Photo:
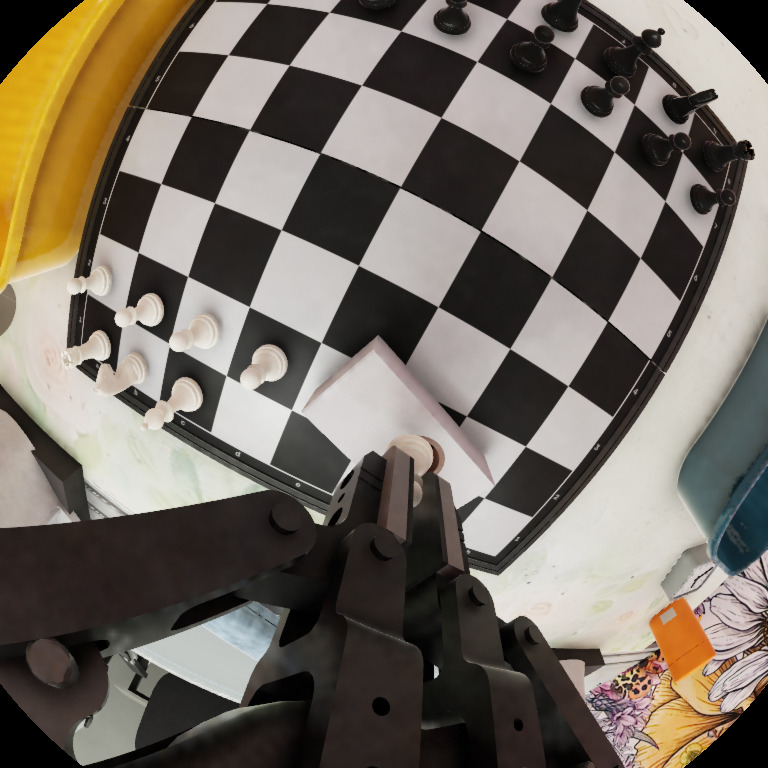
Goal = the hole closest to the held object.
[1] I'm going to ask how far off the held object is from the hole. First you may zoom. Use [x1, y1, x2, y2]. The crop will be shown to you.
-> [350, 320, 520, 490]
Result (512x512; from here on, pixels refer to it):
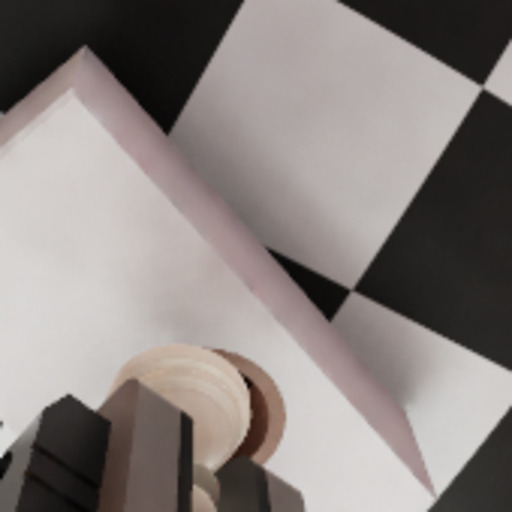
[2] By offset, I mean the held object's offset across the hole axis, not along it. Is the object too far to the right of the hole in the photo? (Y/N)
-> N
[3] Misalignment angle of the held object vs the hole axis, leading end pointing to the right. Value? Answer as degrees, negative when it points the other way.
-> 1
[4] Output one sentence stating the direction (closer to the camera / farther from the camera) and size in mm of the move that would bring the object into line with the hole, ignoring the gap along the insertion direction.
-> Move it 12 mm farther from the camera.
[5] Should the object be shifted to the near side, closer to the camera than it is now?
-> No
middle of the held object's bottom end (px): x=177, y=403
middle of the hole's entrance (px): x=199, y=422
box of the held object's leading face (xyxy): [106, 341, 248, 461]
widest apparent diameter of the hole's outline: 139 px
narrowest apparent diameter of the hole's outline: 114 px
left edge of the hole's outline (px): x=130, y=425
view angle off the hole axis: 34 degrees
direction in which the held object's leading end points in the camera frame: [0.08, -0.35, 0.93]
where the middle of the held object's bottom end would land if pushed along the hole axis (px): x=176, y=344
